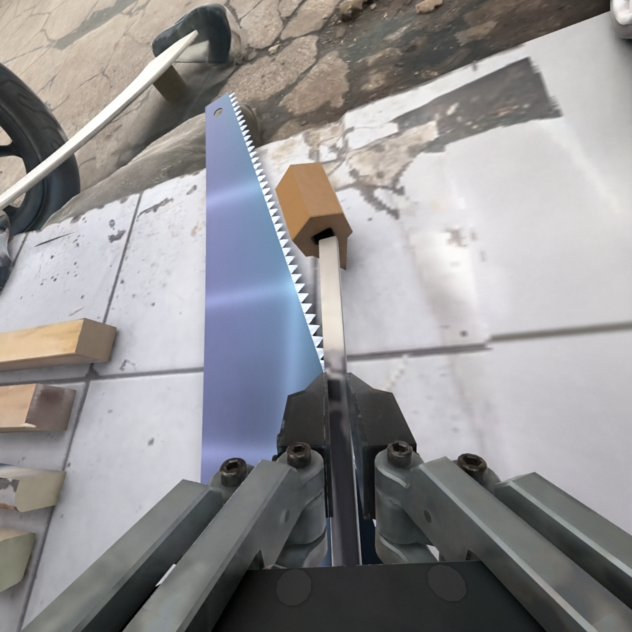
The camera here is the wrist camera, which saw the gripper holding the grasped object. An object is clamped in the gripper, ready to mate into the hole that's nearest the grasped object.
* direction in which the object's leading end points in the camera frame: [-0.03, -0.88, 0.47]
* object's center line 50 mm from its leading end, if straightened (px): (360, 322)
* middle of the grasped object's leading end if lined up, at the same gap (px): (325, 241)
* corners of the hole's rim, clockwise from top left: (310, 237), (330, 226), (335, 235), (316, 245)
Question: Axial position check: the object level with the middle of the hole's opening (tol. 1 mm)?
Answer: no
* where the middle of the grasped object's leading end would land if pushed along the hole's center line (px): (326, 235)
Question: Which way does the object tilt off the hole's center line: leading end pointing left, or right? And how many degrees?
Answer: right, 14 degrees
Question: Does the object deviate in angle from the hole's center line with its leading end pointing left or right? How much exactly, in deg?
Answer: right, 14 degrees
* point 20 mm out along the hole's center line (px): (334, 265)
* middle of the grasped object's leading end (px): (328, 241)
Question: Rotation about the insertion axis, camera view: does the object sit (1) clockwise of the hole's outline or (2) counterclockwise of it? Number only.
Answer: 1
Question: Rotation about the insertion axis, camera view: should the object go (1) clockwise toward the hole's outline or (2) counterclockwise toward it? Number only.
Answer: 2
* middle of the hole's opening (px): (323, 236)
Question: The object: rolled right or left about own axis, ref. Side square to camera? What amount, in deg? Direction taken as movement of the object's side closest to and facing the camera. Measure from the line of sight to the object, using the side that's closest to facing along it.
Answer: left, 8 degrees
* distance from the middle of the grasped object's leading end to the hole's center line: 1.7 mm
